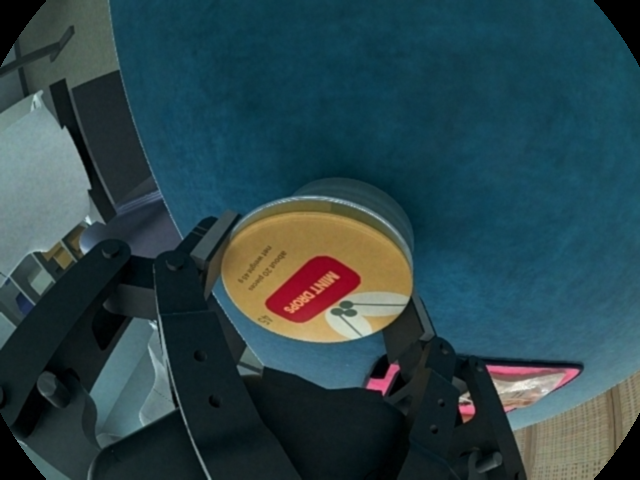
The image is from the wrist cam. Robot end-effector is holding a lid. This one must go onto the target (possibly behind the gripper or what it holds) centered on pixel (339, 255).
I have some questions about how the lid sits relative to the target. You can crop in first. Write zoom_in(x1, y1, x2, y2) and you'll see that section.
zoom_in(190, 80, 520, 410)
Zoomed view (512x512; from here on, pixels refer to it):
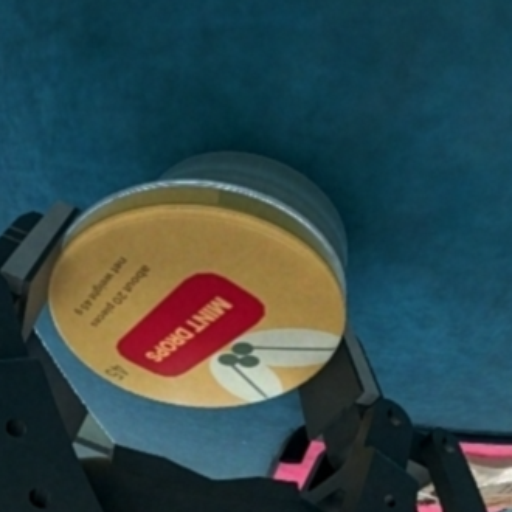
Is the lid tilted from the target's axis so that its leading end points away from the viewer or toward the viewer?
Away
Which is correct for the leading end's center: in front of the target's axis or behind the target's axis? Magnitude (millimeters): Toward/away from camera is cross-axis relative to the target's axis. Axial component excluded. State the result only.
10.2 mm in front
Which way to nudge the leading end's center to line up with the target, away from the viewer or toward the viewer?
Away
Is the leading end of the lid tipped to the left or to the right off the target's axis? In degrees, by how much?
12° left
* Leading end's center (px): [196, 310]
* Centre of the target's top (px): [231, 271]
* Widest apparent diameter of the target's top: 225 px
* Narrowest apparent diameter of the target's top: 157 px
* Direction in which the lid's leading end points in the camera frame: [0.08, -0.62, 0.78]
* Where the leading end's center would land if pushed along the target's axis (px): [223, 244]
